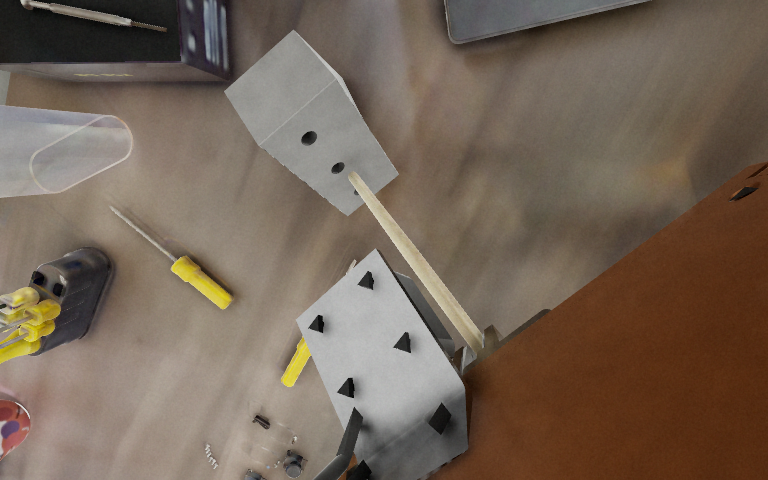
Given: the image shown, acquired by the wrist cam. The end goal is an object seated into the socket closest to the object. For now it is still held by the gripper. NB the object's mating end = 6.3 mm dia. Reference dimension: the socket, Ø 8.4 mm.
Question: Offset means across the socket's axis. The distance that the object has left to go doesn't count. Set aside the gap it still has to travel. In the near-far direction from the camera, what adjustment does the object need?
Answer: Move it nearer the camera.
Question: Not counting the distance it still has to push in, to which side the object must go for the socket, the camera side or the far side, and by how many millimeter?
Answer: To the camera side, 2 mm.
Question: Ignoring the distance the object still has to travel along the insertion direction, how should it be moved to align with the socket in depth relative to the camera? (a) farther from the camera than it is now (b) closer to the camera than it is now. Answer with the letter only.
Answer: b
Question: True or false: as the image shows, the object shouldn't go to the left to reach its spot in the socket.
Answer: False
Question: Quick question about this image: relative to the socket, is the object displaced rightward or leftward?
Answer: It's displaced rightward.
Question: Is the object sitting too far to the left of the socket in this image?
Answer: No
